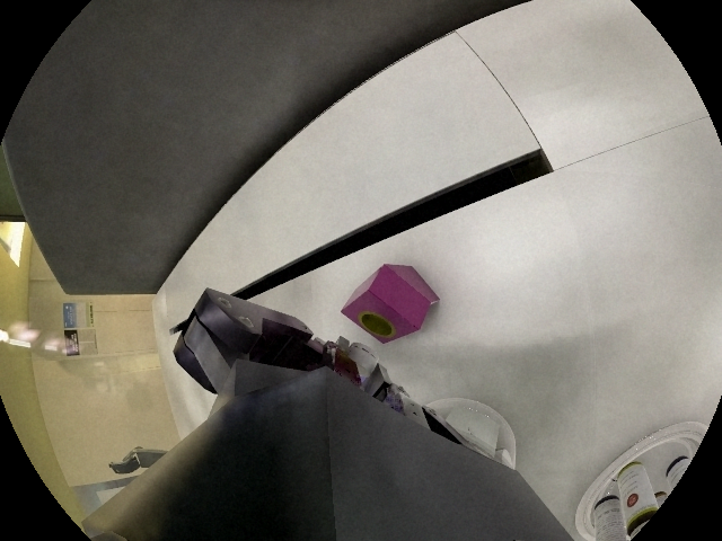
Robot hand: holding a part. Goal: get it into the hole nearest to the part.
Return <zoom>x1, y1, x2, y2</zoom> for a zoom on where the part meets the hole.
<zoom>310, 280, 430, 400</zoom>
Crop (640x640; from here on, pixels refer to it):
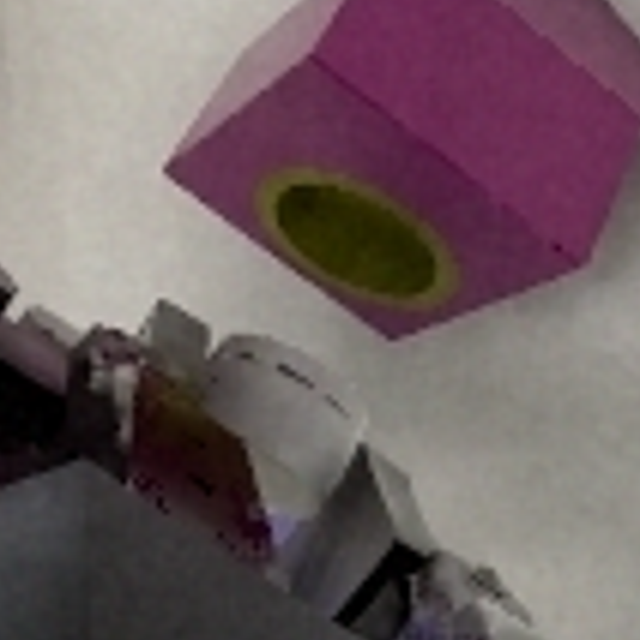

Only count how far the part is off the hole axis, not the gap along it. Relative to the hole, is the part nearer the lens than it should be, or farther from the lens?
Farther

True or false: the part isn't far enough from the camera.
False

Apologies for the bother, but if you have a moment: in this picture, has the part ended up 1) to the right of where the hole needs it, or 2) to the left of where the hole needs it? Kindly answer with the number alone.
1

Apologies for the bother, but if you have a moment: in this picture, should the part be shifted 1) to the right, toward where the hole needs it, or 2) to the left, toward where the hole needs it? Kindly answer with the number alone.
2
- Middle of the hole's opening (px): (354, 242)
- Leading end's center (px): (291, 383)
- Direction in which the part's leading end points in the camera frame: [0.46, -0.64, 0.61]
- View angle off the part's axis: 67 deg
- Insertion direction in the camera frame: [0.46, -0.66, 0.59]
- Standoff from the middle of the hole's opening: 20.2 mm
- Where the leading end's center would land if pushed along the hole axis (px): (361, 258)
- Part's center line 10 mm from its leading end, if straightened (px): (253, 449)
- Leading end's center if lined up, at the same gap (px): (283, 368)
